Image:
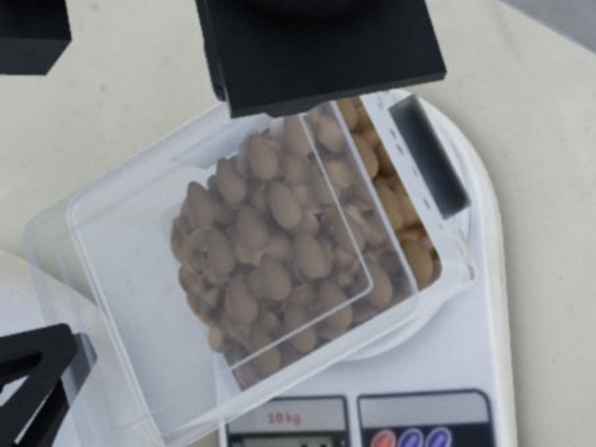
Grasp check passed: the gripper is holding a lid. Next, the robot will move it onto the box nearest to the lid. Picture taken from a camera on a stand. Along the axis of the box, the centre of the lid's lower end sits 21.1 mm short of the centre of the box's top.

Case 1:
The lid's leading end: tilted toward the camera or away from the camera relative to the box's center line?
toward
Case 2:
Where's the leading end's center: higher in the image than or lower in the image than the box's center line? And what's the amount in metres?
lower, 0.0127 m
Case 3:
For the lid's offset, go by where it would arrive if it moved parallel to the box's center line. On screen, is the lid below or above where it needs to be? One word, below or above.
below
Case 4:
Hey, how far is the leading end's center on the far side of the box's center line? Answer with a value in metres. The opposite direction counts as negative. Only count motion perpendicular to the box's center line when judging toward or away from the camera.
0.0057
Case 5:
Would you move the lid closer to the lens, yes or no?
Yes
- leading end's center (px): (213, 265)
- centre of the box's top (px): (247, 239)
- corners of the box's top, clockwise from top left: (65, 206), (334, 38), (454, 277), (158, 444)
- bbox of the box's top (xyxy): [65, 38, 454, 444]
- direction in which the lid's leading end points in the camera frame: [0.41, 0.38, 0.83]
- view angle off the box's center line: 25.7°
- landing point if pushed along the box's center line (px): (234, 267)
